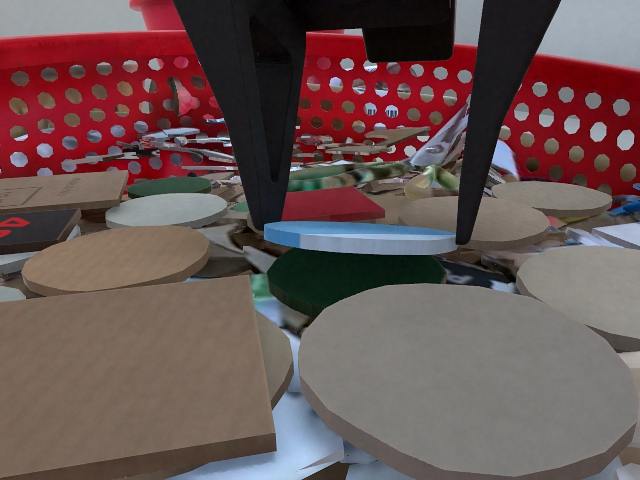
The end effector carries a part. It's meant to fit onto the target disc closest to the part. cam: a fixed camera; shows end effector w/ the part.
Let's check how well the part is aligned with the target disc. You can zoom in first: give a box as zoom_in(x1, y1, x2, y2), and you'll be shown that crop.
zoom_in(200, 90, 490, 380)
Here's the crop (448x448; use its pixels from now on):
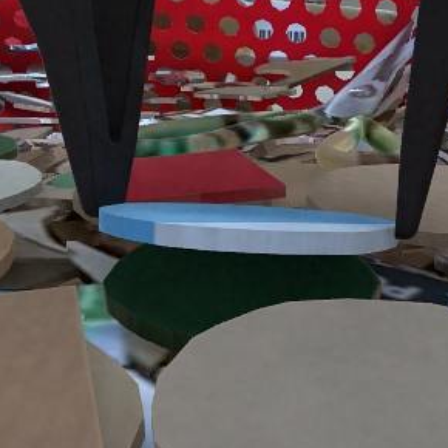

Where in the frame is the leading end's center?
x=243, y=233

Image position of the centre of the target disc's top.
x=242, y=274

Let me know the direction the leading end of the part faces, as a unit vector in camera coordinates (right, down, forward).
[-0.05, 0.99, 0.11]

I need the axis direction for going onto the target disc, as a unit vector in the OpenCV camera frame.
[0.02, 0.94, 0.35]

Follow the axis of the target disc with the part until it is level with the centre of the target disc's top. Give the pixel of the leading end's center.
x=243, y=272

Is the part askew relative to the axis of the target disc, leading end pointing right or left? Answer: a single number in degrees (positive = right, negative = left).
-3

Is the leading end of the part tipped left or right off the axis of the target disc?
left

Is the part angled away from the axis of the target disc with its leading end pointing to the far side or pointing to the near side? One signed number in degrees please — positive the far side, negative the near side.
-15

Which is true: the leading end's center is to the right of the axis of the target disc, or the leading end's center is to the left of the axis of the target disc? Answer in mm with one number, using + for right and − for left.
0.2
